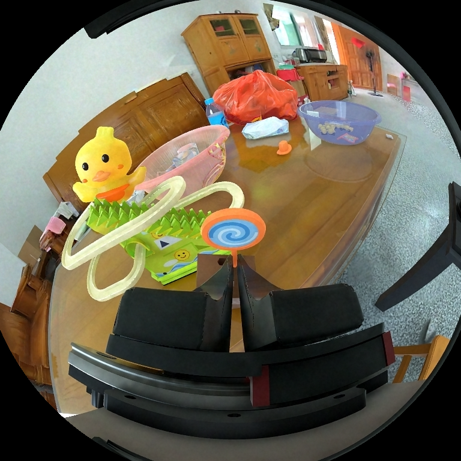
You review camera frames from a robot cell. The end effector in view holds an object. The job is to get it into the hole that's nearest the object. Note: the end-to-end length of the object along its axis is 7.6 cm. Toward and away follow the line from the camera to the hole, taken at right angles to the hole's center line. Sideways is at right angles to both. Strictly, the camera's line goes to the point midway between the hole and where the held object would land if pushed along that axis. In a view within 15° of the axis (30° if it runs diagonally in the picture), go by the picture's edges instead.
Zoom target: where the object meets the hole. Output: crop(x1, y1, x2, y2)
crop(190, 190, 290, 290)
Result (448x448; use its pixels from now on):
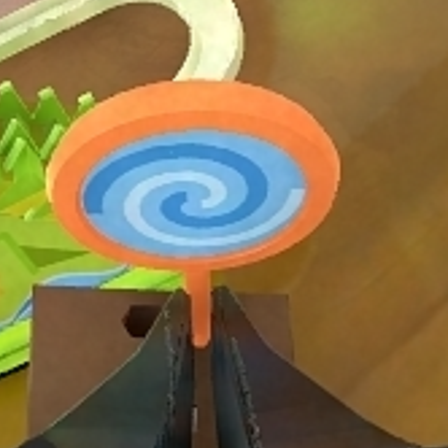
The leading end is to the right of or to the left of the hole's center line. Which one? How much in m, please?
right, 0.0051 m
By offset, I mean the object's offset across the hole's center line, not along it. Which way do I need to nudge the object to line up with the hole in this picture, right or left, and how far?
Left, 5.1 mm
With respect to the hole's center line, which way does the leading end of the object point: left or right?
right
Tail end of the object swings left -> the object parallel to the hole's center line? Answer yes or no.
no
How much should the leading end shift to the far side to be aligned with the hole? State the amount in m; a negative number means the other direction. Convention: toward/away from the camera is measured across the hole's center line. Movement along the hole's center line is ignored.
0.0024
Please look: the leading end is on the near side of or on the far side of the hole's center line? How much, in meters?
near side, 0.0024 m
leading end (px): (199, 339)
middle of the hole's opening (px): (180, 323)
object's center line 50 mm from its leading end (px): (194, 204)
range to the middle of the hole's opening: 16.4 cm
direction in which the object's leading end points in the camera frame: [0.04, 0.58, 0.81]
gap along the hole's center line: 0.0027 m
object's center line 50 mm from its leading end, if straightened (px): (262, 226)
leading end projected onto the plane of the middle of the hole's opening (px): (196, 343)
